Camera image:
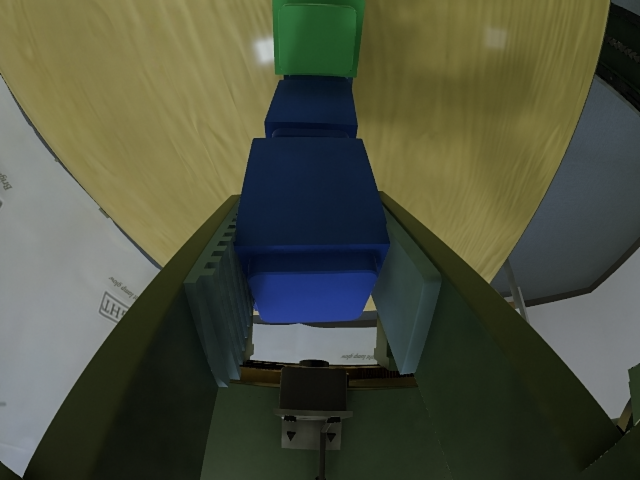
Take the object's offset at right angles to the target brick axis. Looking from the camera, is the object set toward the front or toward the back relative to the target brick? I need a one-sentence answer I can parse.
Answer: It is set toward the front.
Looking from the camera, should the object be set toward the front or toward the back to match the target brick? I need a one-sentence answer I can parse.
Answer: It should be set toward the back.
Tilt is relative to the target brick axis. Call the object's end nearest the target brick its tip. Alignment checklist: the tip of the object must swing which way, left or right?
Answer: right
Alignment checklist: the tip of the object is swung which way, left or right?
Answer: left
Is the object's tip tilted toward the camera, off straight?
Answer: No.
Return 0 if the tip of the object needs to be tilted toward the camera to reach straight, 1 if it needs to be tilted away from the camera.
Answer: 0
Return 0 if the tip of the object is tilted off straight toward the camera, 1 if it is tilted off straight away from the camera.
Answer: 1
